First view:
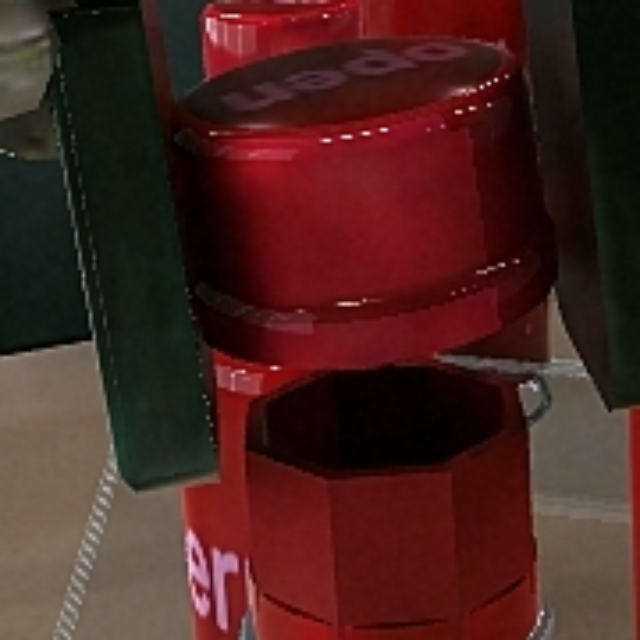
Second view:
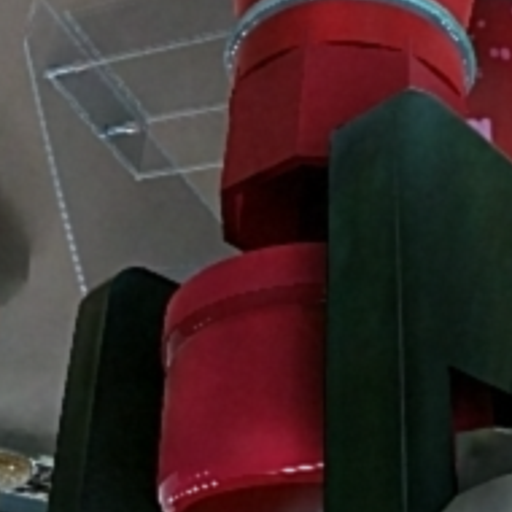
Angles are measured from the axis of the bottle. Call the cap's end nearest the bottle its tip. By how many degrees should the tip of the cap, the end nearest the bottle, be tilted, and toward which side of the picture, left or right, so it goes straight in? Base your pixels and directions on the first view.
5° to the left

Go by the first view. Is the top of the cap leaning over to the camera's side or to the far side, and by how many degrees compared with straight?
To the camera's side, 2 degrees.
